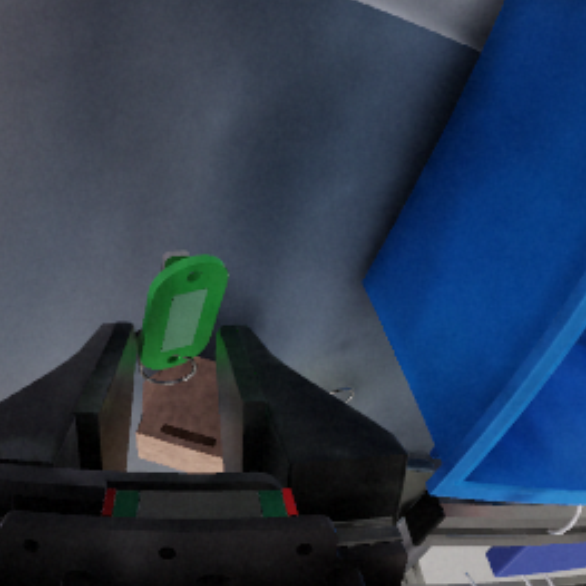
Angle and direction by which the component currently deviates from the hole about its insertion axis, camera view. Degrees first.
22° counterclockwise
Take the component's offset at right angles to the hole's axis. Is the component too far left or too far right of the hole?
left
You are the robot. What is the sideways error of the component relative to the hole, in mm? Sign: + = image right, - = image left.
-7.8 mm
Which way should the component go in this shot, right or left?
It should go right.
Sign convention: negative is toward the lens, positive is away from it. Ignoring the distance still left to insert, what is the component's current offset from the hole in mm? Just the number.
4.5
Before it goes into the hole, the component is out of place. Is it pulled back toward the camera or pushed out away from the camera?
Pushed out
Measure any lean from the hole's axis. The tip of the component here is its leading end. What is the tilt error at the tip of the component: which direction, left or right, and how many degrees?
Left, 7°
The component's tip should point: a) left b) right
b
